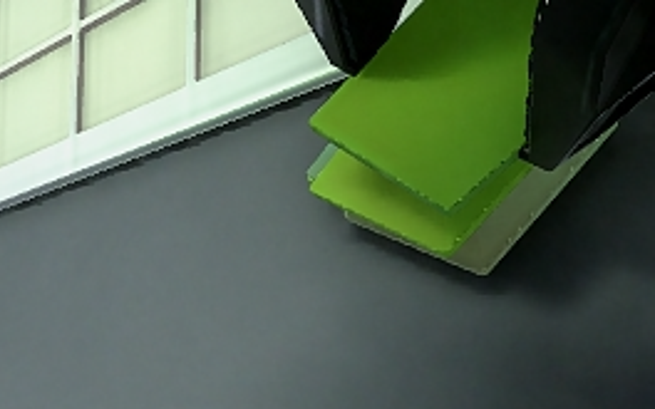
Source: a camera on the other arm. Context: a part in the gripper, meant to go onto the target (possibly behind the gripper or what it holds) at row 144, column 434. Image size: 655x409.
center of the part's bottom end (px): (458, 93)
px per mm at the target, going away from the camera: 5.5
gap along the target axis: 0.0131 m
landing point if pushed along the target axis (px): (476, 129)
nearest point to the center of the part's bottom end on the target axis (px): (414, 110)

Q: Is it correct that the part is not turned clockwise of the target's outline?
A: No

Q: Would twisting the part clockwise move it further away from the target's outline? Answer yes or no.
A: Yes

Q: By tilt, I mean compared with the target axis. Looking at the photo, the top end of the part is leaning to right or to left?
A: right

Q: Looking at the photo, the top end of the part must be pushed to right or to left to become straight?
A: left

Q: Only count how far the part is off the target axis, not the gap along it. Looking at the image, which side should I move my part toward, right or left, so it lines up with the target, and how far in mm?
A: Left, 5.1 mm

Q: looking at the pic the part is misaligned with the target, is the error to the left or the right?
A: to the right

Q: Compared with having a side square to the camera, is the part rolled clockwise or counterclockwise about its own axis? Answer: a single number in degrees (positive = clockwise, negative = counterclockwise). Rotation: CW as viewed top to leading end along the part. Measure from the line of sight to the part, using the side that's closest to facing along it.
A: -35
